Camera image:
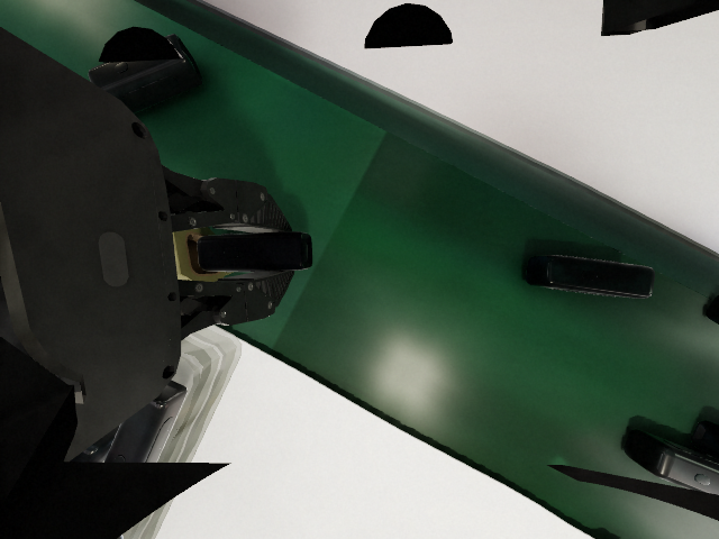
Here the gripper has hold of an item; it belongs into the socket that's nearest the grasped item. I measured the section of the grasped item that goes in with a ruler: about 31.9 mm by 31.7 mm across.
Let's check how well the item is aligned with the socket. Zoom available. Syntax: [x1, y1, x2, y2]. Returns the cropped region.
[140, 170, 340, 370]
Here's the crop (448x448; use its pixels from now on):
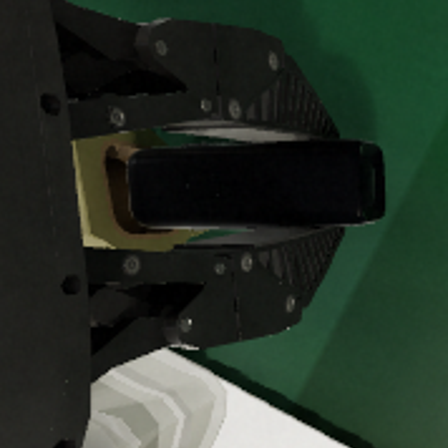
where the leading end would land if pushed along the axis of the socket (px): (144, 190)
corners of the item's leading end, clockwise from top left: (121, 152), (180, 155), (185, 219), (127, 225)
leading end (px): (155, 188)
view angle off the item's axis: 46 degrees
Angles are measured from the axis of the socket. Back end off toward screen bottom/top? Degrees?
Toward screen bottom, 7°
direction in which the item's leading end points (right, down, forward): [-0.98, 0.01, 0.18]
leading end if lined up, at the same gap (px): (155, 188)
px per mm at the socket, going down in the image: 2.5
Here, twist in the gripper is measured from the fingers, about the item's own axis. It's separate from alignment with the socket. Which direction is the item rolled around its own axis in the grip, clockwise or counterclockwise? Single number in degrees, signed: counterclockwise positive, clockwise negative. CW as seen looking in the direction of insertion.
-1
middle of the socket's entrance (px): (144, 190)
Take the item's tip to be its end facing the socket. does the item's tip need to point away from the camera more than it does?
no
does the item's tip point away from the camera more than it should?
yes
